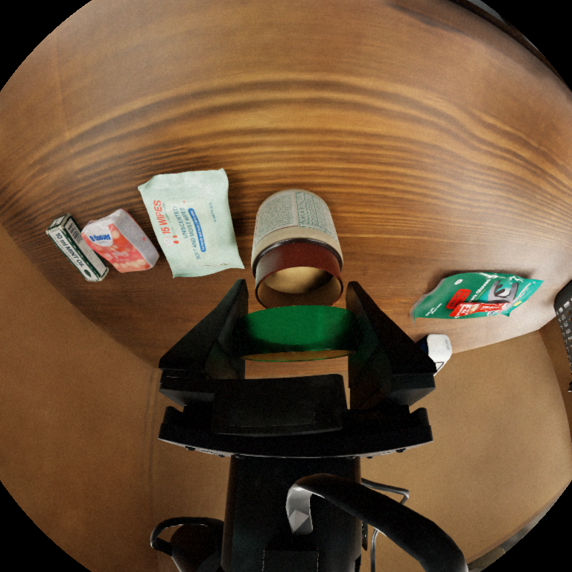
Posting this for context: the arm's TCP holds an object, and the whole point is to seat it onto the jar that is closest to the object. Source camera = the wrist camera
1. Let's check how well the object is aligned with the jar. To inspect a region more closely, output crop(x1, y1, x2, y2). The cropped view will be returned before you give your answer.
crop(180, 200, 400, 420)
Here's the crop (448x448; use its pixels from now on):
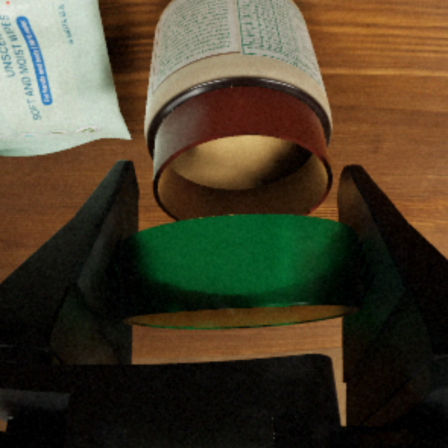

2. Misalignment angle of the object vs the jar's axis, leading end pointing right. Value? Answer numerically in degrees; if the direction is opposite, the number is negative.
+1

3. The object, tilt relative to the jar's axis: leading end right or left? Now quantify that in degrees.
1° right

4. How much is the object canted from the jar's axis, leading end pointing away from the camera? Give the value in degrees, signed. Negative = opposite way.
-14

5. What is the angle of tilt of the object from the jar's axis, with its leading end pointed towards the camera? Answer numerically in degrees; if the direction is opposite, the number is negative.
+14

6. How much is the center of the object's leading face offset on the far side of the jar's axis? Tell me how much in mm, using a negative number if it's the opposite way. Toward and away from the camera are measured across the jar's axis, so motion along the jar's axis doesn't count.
-9

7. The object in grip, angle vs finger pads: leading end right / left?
left

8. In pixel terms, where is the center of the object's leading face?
(239, 248)

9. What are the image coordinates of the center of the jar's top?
(243, 191)

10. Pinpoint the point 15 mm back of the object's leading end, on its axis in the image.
(241, 301)

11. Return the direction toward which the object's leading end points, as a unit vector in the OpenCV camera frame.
[-0.03, -0.93, 0.38]

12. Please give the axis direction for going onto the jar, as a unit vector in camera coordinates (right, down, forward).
[-0.03, -0.81, 0.58]

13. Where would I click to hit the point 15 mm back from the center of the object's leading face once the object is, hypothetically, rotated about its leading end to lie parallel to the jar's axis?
(242, 298)

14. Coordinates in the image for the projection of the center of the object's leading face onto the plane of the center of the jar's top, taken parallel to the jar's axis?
(234, 176)
